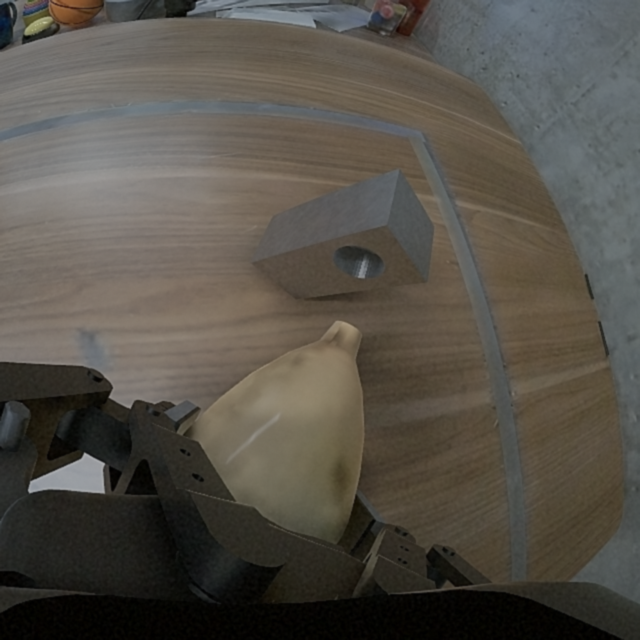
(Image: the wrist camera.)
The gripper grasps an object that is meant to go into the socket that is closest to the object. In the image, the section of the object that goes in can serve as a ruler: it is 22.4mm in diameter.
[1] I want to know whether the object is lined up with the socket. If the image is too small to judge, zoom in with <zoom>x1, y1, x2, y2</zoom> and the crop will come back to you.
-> <zoom>110, 150, 500, 540</zoom>
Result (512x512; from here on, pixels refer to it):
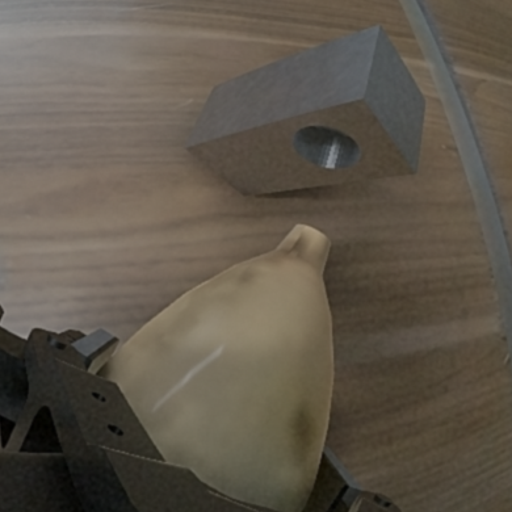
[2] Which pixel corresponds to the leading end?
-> (314, 232)
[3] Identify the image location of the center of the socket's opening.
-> (326, 148)
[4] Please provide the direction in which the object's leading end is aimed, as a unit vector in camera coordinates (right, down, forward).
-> [0.47, -0.83, 0.28]
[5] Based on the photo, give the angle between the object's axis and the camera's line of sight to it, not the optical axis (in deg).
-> 72°
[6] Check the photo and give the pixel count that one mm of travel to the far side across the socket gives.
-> 1.7
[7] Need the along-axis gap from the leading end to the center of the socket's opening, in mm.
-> 30.2 mm
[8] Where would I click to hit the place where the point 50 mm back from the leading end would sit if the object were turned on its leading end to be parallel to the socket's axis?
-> (267, 394)
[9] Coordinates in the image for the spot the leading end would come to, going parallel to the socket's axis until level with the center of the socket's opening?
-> (336, 152)
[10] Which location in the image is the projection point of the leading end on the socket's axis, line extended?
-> (303, 227)
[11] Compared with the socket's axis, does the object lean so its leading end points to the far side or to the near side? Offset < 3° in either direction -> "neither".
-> Near side
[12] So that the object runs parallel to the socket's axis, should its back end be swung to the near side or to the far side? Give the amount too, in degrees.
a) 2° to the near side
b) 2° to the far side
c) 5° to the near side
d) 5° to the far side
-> c
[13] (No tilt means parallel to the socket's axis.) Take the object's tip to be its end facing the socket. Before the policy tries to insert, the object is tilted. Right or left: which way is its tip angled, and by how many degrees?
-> Right, 12 degrees
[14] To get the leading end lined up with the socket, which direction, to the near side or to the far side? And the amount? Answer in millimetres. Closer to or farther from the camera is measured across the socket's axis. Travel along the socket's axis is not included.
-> Near side, 0.9 mm
